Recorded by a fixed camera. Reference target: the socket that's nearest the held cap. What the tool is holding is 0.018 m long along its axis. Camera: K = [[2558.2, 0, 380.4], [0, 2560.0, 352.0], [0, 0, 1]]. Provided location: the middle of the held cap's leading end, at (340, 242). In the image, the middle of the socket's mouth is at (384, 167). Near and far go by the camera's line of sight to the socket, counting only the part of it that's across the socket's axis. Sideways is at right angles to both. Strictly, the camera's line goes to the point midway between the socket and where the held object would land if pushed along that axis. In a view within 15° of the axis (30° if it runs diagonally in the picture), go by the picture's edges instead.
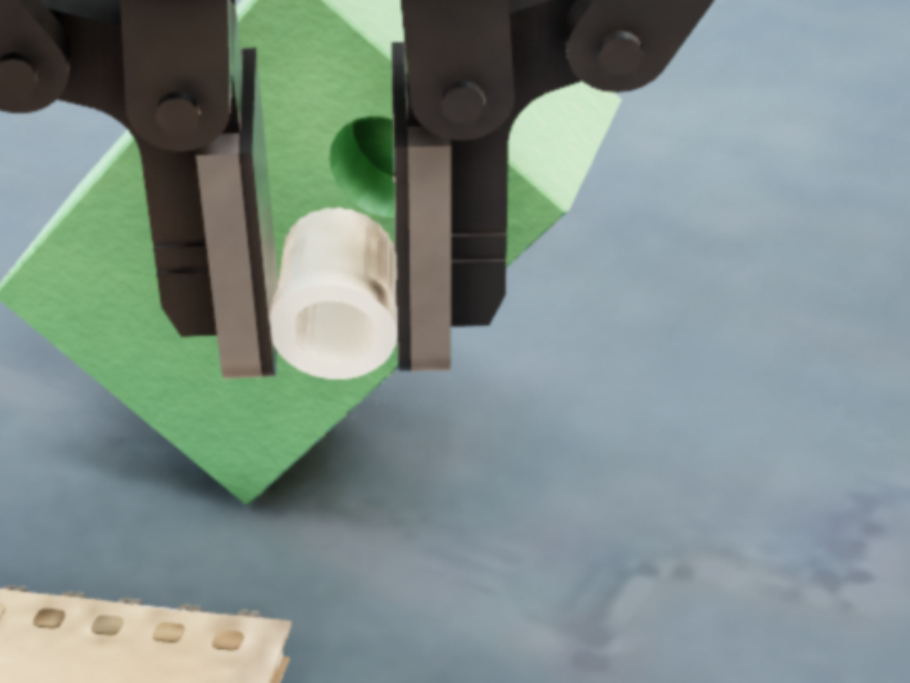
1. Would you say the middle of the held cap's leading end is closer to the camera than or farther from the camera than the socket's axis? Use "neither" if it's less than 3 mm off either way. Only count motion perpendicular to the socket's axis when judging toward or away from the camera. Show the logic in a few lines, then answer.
Leading end at (340, 242), socket at (384, 167)
Gap along the axis ≈ 28.1 mm
Pushed straight in, it lands at (401, 140)
Its miss has a component of 32.0 px closer to the camera
Scale that way ≈ 5.97 px/mm
Offset = 32.0 / 5.97 = 5.4 mm
Answer: closer
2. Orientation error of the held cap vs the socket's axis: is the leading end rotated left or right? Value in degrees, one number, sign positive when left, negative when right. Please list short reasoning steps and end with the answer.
Leading end at (340, 242)
10 mm back along its center line: (335, 292)
If it were straight, that would be at (315, 281)
The difference has a component of 21.8 px right
At about 7.86 px/mm, that's 21.8 / 7.86 = 2.8 mm
Its tail end leans asin(2.8 / 10) = 16° that way, so its leading end points left
Answer: 16
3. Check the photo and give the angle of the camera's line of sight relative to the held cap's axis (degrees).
40
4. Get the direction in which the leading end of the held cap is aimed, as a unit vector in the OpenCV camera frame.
[0.05, -0.67, 0.74]
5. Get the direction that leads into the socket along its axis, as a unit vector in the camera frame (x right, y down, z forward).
[0.29, -0.54, 0.79]
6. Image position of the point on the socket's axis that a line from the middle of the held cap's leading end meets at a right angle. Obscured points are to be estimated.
(322, 270)
